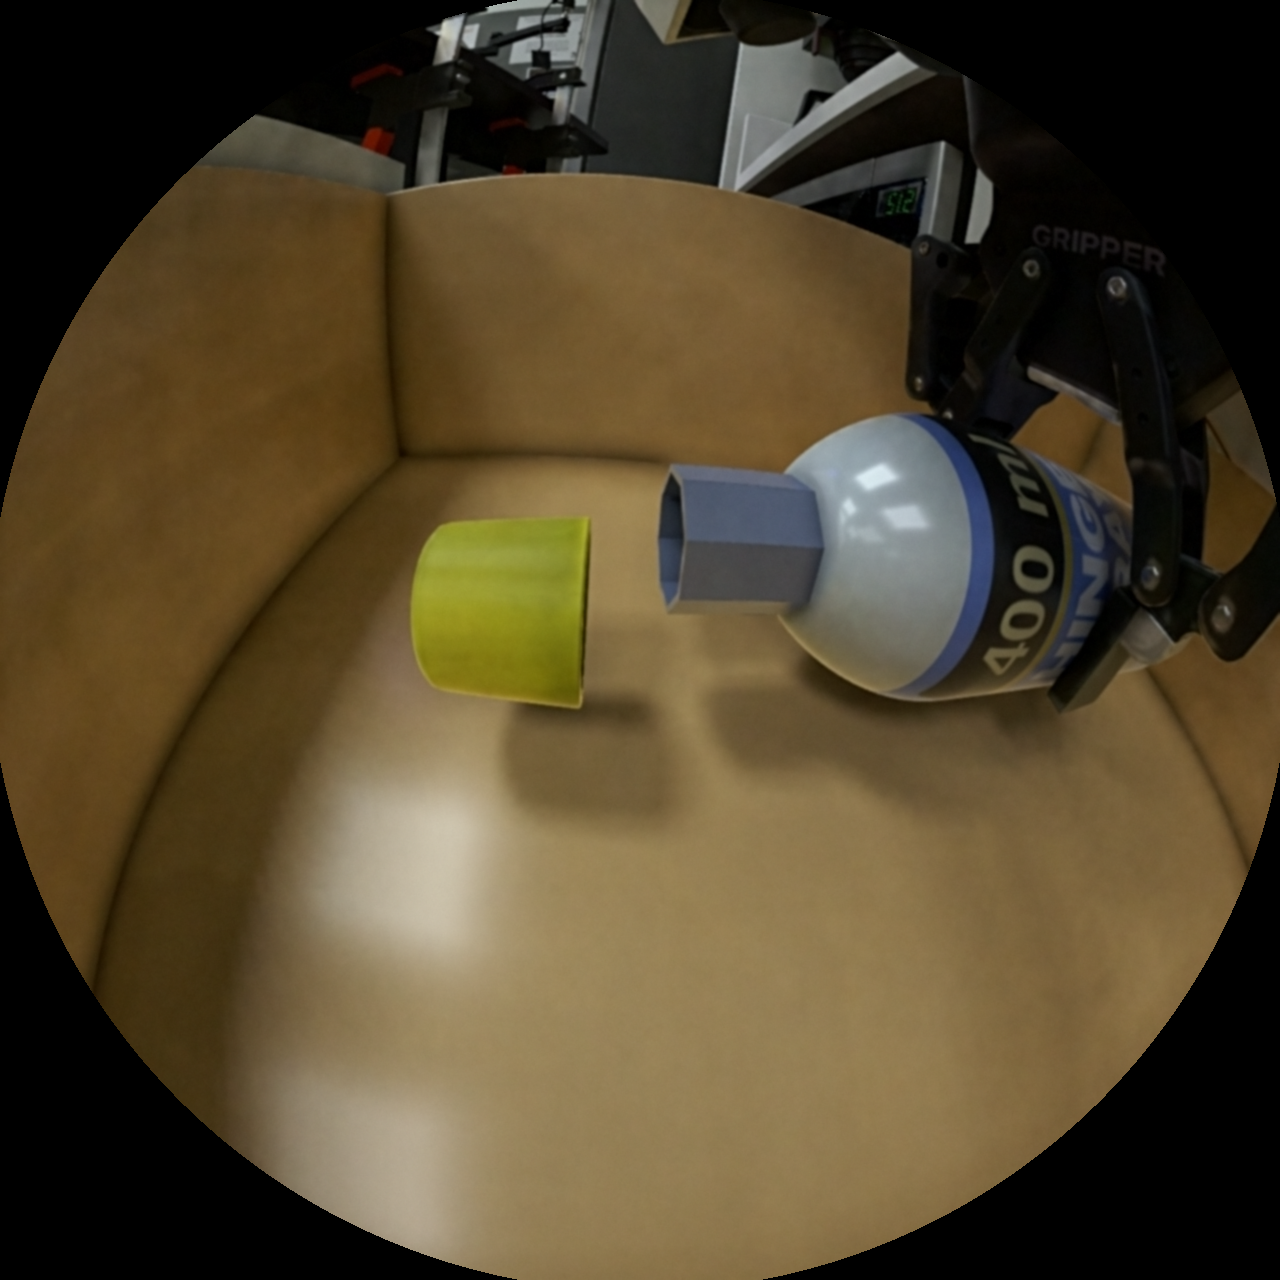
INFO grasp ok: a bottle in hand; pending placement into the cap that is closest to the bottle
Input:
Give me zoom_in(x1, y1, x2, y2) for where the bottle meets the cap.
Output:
zoom_in(500, 240, 1090, 830)
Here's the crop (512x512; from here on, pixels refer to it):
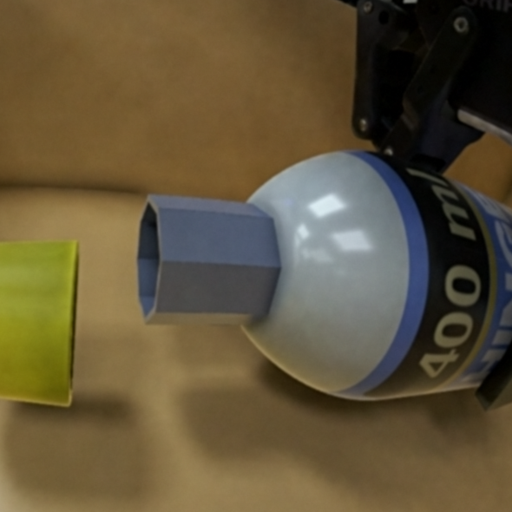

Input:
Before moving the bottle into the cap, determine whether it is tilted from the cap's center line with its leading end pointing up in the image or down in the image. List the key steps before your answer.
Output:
Leading end at [146, 259]
50 mm back along its center line: [337, 272]
If it were straight, that would be at [340, 282]
The difference has a component of 10.8 px up in the image
At about 3.9 px/mm, that's 10.8 / 3.9 = 2.8 mm
Its rear end leans asin(2.8 / 50) = 3° that way, so its leading end points down in the image
Answer: Down

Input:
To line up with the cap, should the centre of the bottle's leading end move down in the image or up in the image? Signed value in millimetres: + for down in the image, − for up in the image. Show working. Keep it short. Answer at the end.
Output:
Leading end at [146, 259], cap at [74, 323]
Gap along the axis ≈ 14.5 mm
Pushed straight in, it lands at [78, 254]
Its miss has a component of 68.8 px up in the image
Scale that way ≈ 4.81 px/mm
Offset = 68.8 / 4.81 = 14.3 mm
Answer: 14.3
